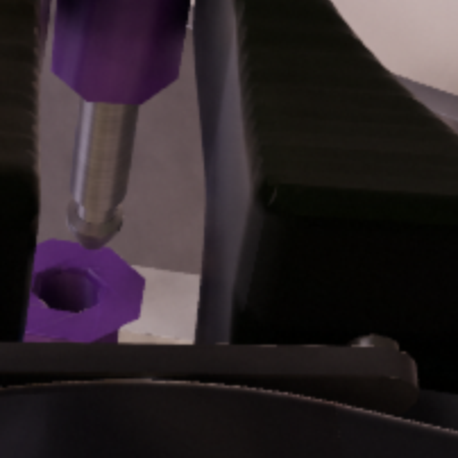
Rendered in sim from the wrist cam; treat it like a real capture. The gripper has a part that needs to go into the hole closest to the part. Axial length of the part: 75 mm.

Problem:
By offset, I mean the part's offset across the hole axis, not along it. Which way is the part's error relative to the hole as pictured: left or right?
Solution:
Right
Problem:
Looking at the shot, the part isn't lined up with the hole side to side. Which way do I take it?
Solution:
Left
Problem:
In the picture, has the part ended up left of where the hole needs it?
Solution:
No
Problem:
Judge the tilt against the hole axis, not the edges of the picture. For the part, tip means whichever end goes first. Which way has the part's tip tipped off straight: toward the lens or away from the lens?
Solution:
Away from the lens, by 19°.
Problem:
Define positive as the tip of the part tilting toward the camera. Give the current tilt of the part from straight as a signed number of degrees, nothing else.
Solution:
-19
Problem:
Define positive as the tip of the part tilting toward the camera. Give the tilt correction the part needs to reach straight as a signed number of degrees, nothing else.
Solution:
19
